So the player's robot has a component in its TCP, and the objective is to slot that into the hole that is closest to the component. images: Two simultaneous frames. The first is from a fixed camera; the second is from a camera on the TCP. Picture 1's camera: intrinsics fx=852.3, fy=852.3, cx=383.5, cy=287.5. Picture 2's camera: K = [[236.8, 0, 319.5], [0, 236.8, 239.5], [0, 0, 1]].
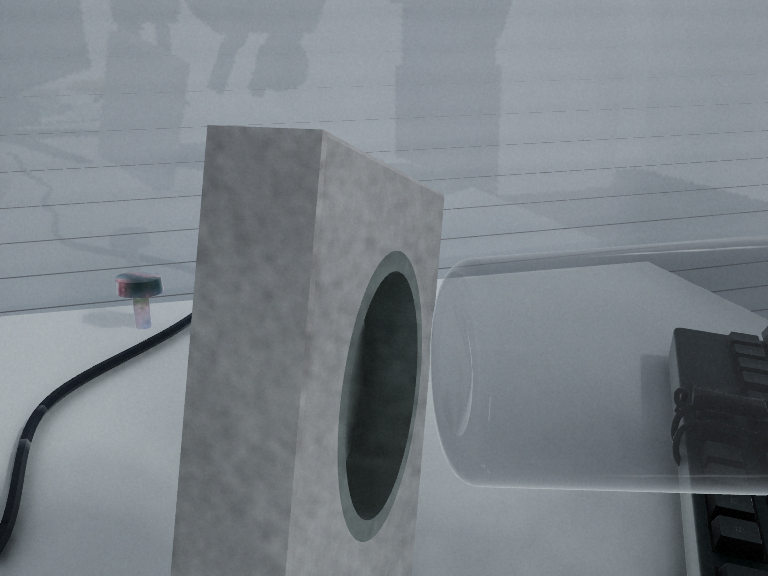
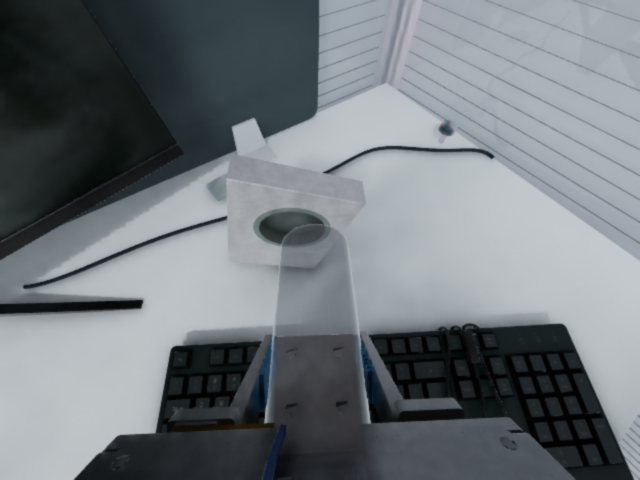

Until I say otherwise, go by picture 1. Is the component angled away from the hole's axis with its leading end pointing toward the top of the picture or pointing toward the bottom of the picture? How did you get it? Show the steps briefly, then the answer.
Leading end at [456, 371]
50 mm back along its center line: [645, 366]
If it were straight, that would be at [645, 393]
The difference has a component of 26.0 px toward the top of the picture
At about 3.88 px/mm, that's 26.0 / 3.88 = 6.7 mm
Its back end leans asin(6.7 / 50) = 8° that way, so its leading end points toward the bottom of the picture
=> down
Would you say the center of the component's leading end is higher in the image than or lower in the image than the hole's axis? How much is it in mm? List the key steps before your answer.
Leading end at [456, 371], hole at [386, 394]
Gap along the axis ≈ 14.0 mm
Pushed straight in, it lands at [408, 365]
Its miss has a component of 30.9 px toward the top of the picture
Scale that way ≈ 3.73 px/mm
Offset = 30.9 / 3.73 = 8.3 mm
=> 8.3 mm higher
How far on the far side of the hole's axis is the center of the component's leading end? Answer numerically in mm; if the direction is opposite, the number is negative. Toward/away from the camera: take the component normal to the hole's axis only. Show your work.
Picture 1: leading end at [456, 371], hole at [386, 394]
Picture 2: leading end at [314, 242], hole at [292, 230]
Let g be the gap along the axis, d the offset away from picture 1's camera, and s the offset downward in picture 1
s ≈ -8.3 mm
In picture 1 it looks 18.5 mm out along the axis: 0.97 g + 0.26 d + 0.01 s = 18.5
In picture 2 it looks 21.3 mm across the axis (right is positive): 0.95 d - 0.33 s = 21.3
Solving: g = 13.9 mm, d = 19.5 mm
=> 19.5
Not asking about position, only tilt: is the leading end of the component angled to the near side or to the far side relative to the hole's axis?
far side
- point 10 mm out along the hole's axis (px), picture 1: [423, 398]
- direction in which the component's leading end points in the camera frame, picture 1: [-0.94, 0.06, 0.33]
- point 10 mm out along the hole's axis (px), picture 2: [292, 239]
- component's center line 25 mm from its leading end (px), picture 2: [315, 265]
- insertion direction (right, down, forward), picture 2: [-0.04, -0.88, 0.47]
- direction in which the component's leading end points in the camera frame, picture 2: [-0.02, -0.80, 0.61]
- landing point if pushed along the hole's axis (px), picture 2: [314, 230]
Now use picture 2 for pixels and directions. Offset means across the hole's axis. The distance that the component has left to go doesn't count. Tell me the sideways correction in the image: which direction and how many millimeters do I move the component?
Left, 21.3 mm
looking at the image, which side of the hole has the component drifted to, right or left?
right
